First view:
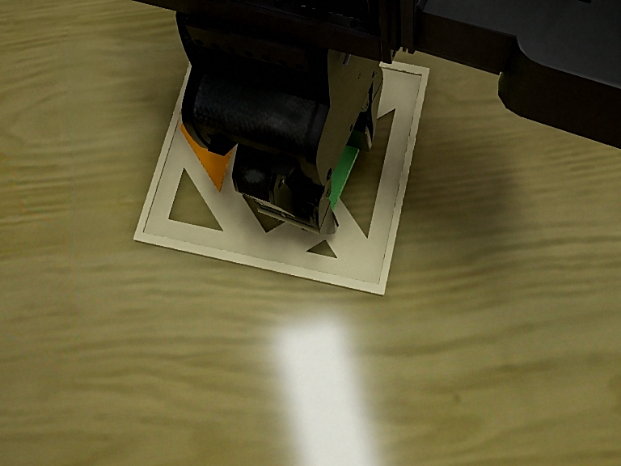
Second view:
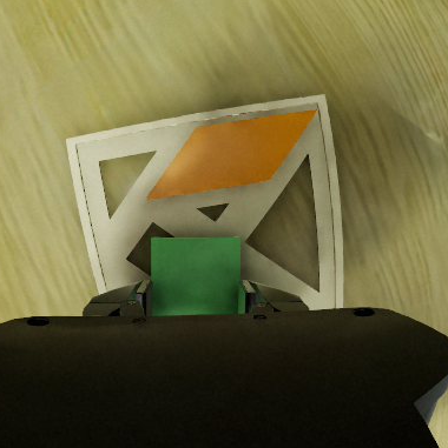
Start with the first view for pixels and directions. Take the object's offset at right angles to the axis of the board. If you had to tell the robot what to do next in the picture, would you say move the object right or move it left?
I'd say move it left.
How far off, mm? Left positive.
-9.5 mm
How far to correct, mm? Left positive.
9.5 mm
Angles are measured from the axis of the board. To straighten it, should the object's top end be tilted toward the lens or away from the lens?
Toward the lens, 6 degrees.
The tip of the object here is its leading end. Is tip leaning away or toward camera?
toward
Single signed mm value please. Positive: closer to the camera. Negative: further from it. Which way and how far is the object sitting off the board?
16.2
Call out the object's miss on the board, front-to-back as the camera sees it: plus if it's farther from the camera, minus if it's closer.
-16.2 mm
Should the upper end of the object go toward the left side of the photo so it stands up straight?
No
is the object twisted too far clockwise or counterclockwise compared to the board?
clockwise
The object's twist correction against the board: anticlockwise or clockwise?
The twist correction is anticlockwise.
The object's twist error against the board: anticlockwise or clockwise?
The twist error is clockwise.
